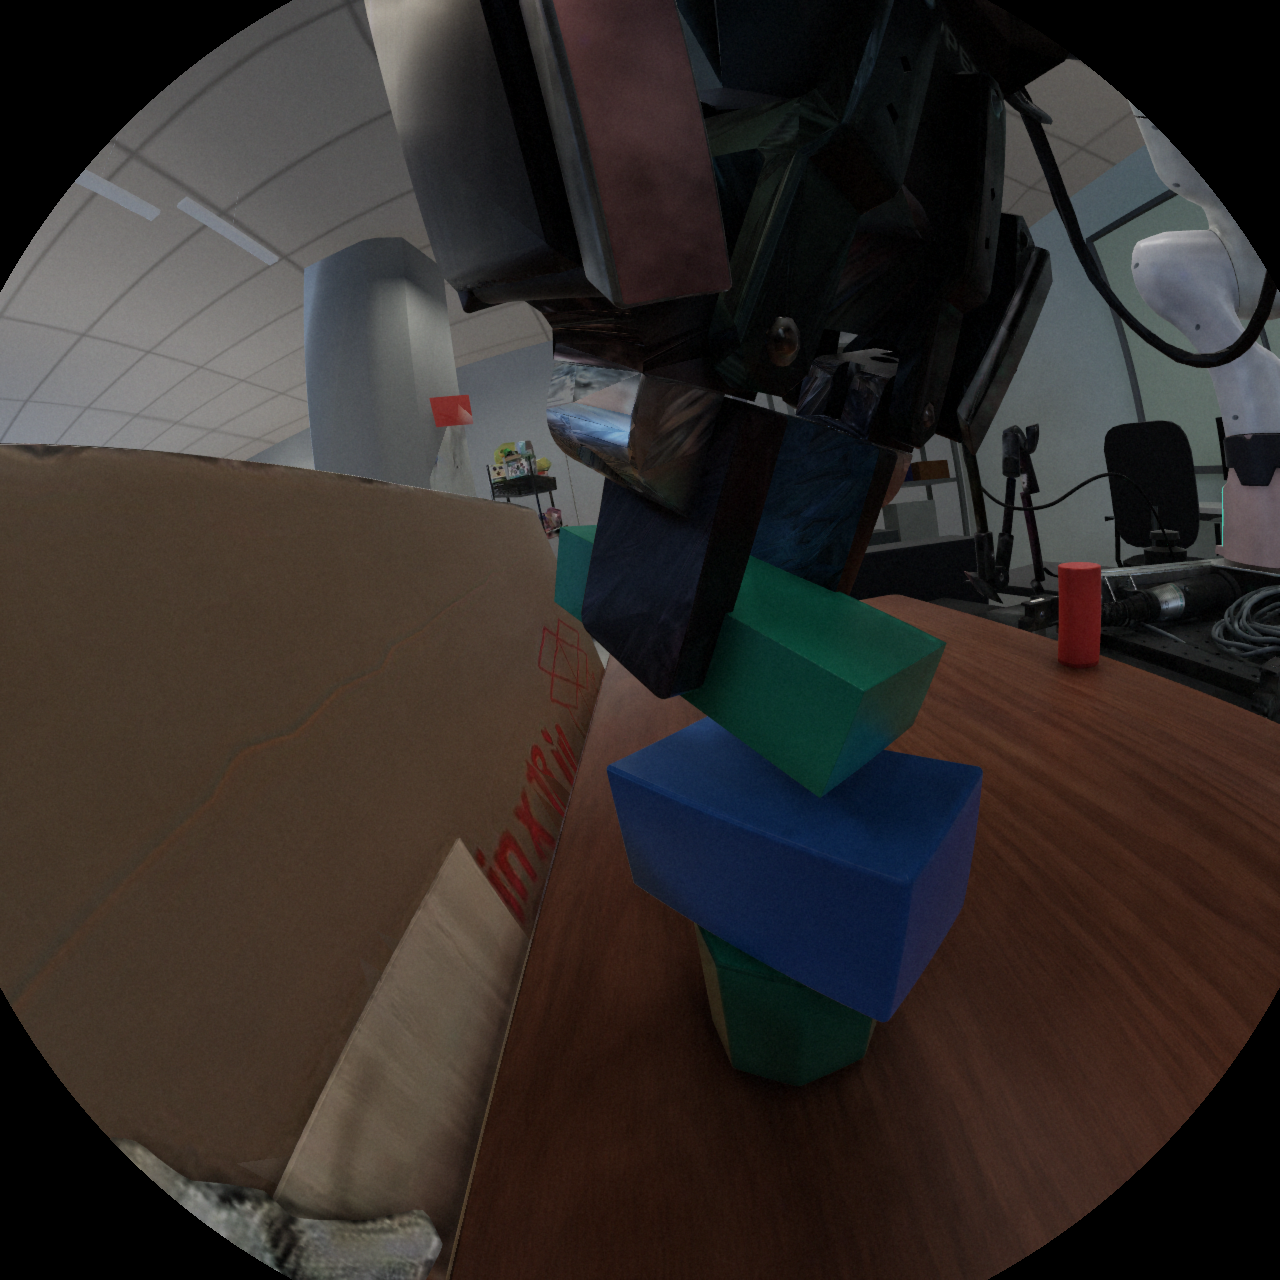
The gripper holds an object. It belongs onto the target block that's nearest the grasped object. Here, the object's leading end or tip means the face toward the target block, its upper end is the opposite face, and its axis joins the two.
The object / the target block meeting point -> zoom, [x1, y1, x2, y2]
[400, 340, 1050, 990]
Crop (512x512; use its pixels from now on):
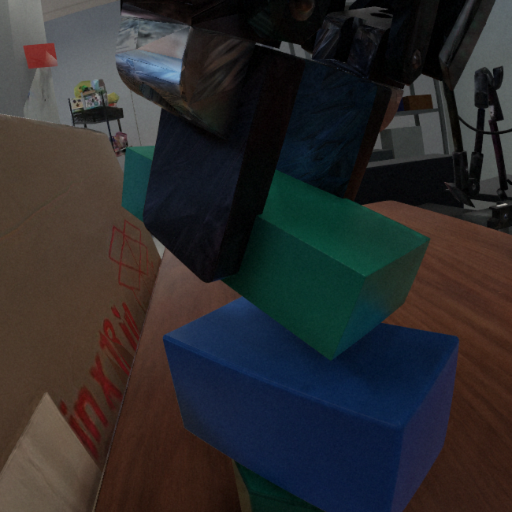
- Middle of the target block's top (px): (299, 339)
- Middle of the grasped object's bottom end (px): (251, 251)
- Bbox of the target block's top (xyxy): [158, 292, 462, 429]
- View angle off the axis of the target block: 61°
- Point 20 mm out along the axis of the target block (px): (289, 245)
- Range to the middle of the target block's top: 8.2 cm
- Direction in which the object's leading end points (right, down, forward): [-0.14, 0.89, 0.43]
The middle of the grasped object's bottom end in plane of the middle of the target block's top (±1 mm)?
No
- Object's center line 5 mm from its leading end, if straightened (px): (248, 227)
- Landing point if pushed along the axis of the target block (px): (262, 327)
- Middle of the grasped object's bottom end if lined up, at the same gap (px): (290, 256)
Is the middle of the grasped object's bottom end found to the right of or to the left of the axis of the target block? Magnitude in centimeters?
0.7 cm left
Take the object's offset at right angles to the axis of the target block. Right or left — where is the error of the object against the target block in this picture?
Left
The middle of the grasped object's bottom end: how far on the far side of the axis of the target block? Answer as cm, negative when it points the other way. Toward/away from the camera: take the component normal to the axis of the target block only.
0.8
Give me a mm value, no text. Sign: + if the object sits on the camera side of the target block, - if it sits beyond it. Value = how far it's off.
-8
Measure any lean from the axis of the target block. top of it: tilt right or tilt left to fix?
left
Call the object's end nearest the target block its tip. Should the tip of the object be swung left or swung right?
It should be swung right.
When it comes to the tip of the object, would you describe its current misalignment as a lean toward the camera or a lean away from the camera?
Away
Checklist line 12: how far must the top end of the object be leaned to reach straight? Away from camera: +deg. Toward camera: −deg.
11°
